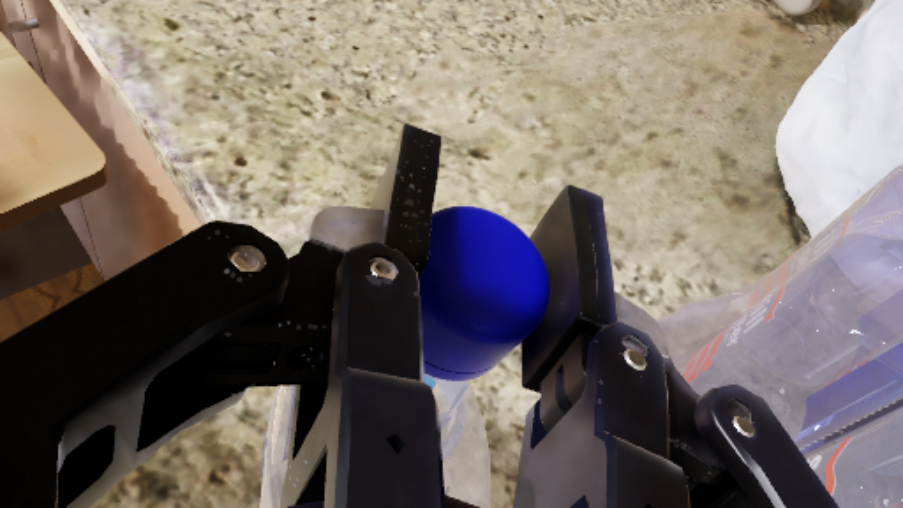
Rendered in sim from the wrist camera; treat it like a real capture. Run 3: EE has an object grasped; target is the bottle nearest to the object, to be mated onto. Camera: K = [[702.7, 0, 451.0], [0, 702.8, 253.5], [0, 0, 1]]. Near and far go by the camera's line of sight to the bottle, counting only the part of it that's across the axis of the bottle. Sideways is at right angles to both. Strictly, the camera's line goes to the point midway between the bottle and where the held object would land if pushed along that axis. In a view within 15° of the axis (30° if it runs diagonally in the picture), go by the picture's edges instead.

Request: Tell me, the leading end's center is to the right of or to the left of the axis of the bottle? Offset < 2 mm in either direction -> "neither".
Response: neither

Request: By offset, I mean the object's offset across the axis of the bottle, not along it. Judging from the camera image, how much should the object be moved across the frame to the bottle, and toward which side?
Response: 1 mm toward the right

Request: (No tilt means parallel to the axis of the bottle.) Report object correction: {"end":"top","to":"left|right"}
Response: {"end":"top","to":"left"}

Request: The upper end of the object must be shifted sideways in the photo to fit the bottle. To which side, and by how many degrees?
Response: Left, 7°

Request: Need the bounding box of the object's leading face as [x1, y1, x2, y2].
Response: [376, 254, 509, 381]

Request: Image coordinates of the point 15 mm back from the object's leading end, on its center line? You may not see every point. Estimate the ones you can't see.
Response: (474,278)

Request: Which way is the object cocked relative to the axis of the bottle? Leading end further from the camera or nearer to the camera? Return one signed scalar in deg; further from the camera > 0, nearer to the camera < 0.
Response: -4

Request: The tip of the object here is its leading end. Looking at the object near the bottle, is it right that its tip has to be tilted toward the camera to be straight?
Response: No

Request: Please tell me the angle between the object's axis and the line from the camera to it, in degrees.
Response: 36

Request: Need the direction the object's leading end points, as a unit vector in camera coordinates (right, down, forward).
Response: [-0.38, 0.53, 0.76]

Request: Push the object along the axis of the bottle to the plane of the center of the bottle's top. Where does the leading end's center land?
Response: (418,366)

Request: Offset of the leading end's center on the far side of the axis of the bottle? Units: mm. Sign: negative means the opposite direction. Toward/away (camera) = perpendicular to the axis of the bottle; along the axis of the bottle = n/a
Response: +2

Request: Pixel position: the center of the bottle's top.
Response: (419,376)

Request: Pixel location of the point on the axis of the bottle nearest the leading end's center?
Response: (445,325)

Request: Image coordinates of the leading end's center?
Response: (444,314)
